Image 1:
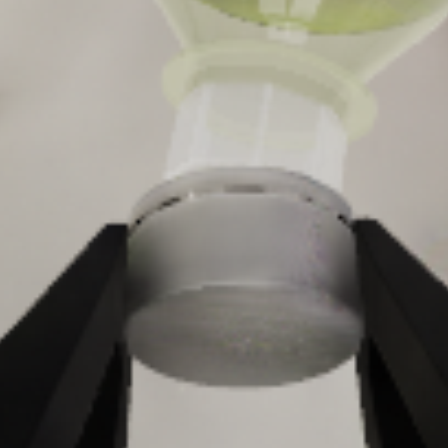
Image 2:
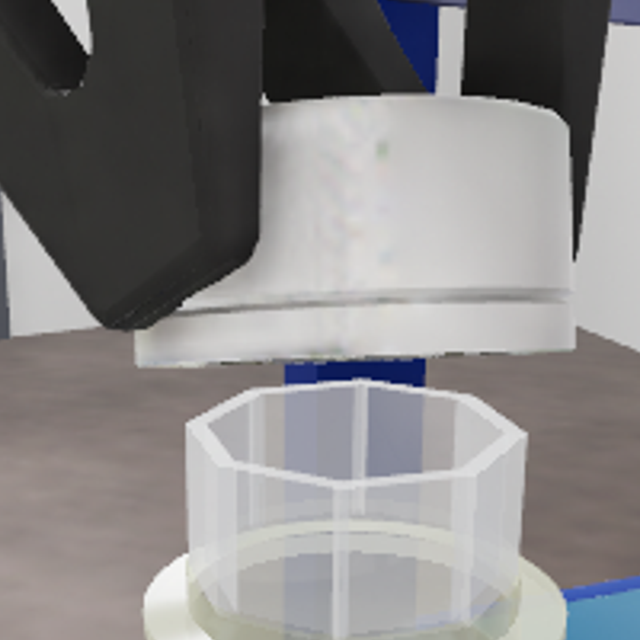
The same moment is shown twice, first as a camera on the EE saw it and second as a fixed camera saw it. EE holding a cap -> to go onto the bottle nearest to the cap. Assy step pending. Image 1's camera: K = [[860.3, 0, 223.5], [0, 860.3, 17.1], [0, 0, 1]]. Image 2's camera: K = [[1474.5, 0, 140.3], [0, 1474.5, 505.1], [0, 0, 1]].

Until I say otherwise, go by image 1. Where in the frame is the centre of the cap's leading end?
(241, 230)

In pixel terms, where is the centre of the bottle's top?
(251, 193)

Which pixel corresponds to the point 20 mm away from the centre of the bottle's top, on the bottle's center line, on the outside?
(226, 341)

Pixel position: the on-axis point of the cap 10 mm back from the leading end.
(242, 299)

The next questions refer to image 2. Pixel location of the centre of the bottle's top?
(354, 428)

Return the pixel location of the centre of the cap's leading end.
(351, 358)

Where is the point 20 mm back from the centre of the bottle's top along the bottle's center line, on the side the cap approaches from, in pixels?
(360, 151)

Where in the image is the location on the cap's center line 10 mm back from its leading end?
(347, 218)

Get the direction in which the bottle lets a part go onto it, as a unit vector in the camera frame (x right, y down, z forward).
[0.03, 0.93, 0.37]

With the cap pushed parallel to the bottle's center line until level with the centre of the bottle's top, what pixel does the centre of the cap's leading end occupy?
(349, 429)

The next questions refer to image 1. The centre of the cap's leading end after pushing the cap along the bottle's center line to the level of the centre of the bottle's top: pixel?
(248, 192)

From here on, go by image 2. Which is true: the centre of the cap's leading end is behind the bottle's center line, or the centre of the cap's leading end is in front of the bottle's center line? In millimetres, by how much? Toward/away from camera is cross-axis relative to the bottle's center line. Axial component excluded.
0.3 mm in front

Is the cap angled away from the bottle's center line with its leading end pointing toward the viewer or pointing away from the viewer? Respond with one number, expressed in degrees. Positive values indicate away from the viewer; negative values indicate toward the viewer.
-16.9

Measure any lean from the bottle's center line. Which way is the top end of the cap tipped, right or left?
It's tipped left.
